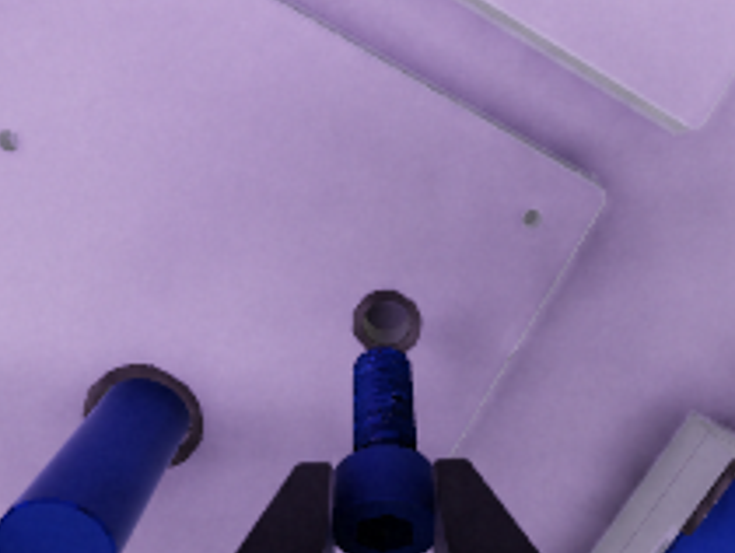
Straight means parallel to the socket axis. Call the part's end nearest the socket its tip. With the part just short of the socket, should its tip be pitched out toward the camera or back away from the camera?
Back away from the camera

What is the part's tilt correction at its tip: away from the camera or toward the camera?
The tip needs 21° away from the camera.

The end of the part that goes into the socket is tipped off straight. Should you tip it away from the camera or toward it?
away

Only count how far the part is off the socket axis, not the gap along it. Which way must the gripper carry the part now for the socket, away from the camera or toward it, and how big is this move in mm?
Away from the camera, 4 mm.

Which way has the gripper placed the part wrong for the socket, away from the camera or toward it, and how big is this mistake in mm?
Toward the camera, 4 mm.

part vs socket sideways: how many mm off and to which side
1 mm, left
